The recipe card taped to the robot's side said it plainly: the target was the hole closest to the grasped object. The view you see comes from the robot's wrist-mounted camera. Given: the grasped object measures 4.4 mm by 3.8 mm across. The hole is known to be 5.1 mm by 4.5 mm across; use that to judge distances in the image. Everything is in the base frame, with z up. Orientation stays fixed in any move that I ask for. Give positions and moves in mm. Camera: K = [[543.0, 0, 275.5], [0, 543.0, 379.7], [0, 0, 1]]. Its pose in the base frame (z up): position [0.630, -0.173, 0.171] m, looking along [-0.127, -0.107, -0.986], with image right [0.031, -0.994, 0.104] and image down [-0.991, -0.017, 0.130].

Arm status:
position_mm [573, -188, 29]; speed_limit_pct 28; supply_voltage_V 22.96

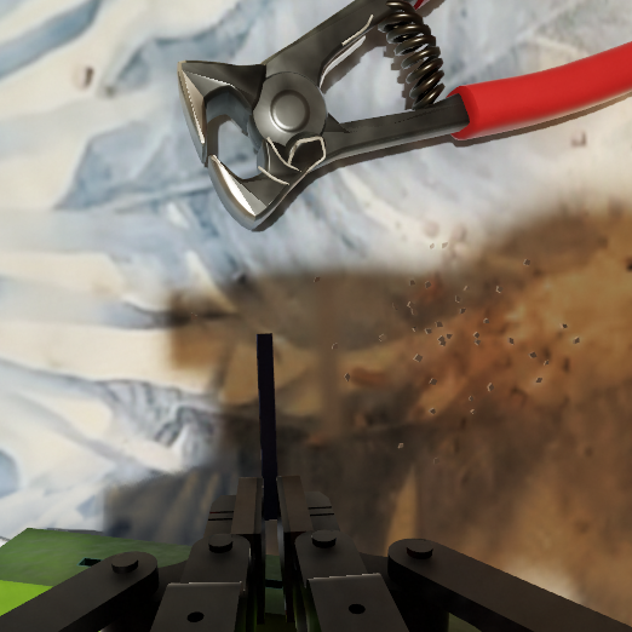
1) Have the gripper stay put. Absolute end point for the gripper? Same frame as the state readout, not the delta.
[573, -188, 29]
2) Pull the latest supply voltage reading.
22.96 V
